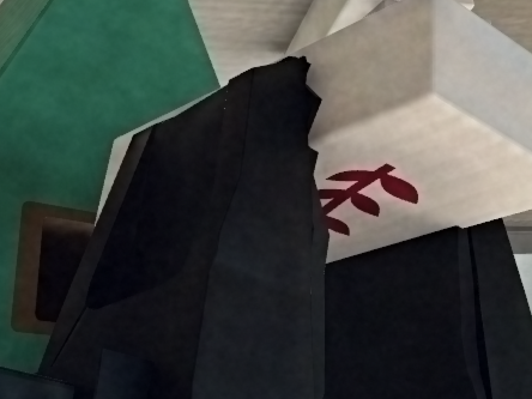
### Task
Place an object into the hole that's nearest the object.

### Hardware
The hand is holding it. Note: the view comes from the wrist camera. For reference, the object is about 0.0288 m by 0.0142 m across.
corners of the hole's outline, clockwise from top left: [43, 215], [201, 242], [201, 336], [34, 320]
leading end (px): [182, 215]

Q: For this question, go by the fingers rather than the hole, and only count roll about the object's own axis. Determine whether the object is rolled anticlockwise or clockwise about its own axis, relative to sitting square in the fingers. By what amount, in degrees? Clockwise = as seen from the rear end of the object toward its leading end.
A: clockwise, 2°

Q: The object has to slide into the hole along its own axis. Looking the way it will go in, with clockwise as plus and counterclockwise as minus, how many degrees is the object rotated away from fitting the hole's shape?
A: +10°

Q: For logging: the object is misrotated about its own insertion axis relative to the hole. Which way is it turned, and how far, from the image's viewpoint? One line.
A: clockwise 10 degrees
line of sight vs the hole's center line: 35°
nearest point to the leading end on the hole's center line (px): [179, 257]
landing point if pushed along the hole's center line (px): [129, 238]

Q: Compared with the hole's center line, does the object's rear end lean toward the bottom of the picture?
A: yes

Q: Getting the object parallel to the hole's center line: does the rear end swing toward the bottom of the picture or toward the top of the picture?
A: up
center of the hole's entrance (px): [125, 278]

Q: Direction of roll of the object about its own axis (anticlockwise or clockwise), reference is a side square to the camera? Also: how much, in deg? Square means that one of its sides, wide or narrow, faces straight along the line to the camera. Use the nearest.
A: clockwise, 35°

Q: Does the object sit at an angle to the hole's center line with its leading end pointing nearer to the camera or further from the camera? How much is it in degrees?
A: 0°

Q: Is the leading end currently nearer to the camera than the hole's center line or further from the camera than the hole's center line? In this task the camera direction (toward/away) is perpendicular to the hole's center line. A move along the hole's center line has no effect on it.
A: further

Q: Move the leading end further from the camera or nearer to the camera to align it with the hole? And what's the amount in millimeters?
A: nearer, 3 mm
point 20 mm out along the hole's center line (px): [204, 247]
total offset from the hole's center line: 6 mm
